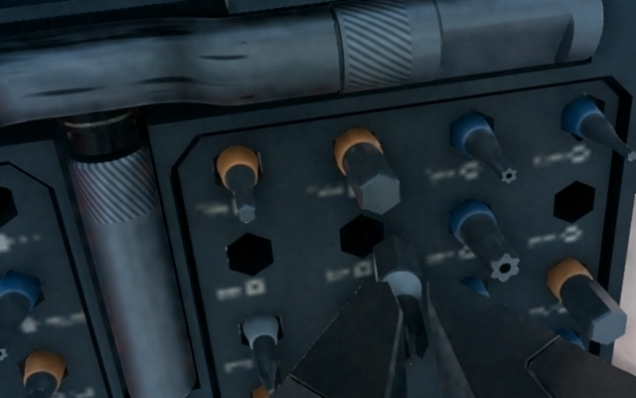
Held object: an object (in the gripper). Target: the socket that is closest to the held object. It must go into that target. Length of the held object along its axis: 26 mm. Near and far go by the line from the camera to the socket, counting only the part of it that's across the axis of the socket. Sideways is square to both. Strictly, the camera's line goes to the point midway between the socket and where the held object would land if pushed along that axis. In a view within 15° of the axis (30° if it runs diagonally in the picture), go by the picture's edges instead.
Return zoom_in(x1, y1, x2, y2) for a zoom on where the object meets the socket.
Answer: zoom_in(280, 130, 530, 380)
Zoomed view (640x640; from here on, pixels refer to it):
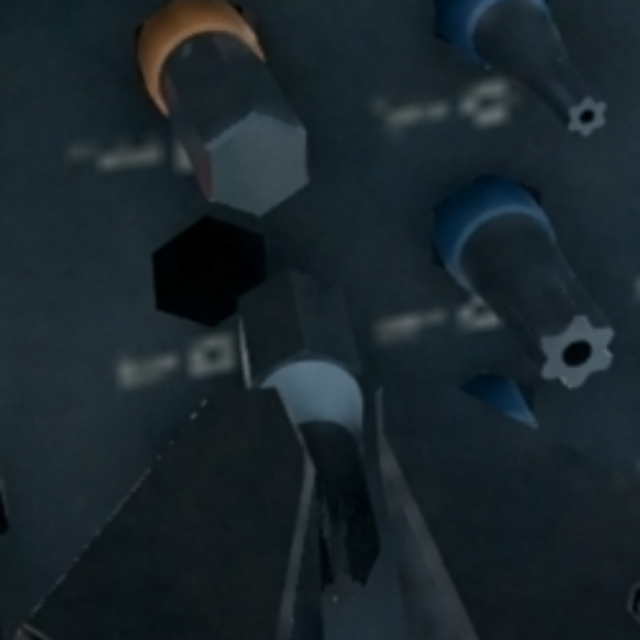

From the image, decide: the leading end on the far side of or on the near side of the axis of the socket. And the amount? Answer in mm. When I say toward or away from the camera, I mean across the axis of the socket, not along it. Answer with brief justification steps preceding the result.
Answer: Leading end at (290, 313), socket at (210, 272)
Gap along the axis ≈ 2.7 mm
Pushed straight in, it lands at (278, 290)
Its miss has a component of 45.8 px to the far side
Scale that way ≈ 13.32 px/mm
Offset = 45.8 / 13.32 = 3.4 mm
Answer: far side, 3.4 mm

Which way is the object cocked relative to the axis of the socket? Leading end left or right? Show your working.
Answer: Leading end at (290, 313)
20 mm back along its center line: (329, 518)
If it were straight, that would be at (389, 512)
The difference has a component of 56.4 px left
At about 19.11 px/mm, that's 56.4 / 19.11 = 3.0 mm
Its tail end leans asin(3.0 / 20) = 9° that way, so its leading end points right
Answer: right

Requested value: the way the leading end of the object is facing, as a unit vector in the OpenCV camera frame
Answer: [-0.01, -0.47, 0.88]

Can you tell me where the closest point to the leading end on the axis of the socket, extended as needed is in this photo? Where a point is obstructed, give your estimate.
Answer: (220, 294)
